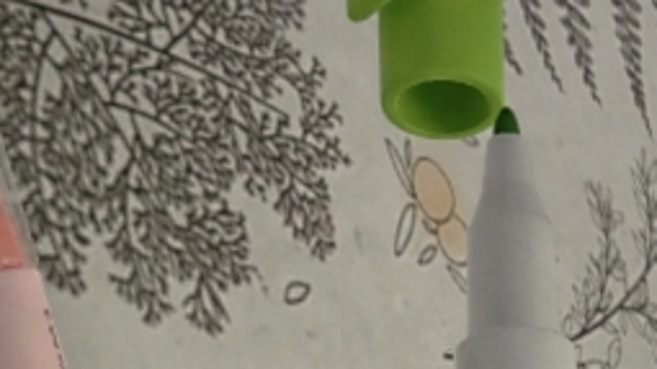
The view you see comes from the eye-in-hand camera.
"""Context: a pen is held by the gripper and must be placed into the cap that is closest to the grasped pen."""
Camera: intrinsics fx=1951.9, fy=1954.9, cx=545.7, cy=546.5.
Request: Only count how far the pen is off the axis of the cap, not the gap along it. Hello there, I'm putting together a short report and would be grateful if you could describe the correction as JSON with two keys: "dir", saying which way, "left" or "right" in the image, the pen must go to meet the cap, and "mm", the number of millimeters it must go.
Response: {"dir": "left", "mm": 6}

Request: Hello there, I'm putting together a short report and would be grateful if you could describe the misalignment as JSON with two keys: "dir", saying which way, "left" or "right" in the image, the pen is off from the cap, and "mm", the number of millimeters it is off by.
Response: {"dir": "right", "mm": 6}

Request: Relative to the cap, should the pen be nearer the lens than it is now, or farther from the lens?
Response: Farther

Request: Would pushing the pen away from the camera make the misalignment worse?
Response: No
